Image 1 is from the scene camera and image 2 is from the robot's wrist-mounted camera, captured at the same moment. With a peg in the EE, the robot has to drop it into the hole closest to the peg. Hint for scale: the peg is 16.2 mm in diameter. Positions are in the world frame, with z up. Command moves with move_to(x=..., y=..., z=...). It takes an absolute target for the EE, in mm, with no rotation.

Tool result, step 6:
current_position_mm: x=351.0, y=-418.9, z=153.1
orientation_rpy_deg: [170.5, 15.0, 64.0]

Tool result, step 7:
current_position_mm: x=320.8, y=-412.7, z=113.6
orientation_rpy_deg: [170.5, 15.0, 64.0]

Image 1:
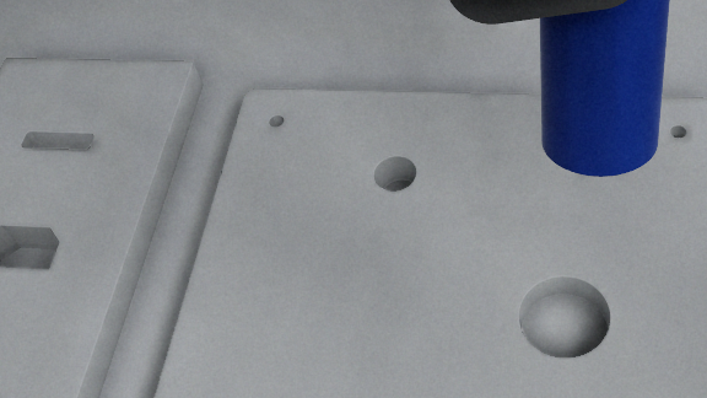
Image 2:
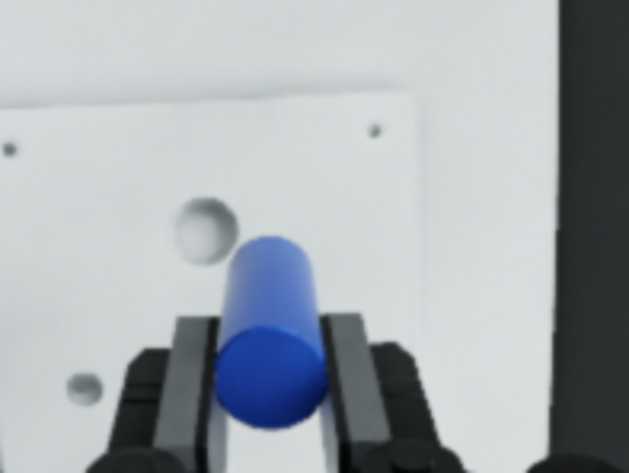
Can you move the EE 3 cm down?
move_to(x=320.8, y=-412.7, z=83.6)

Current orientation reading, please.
[170.5, 15.0, 64.0]
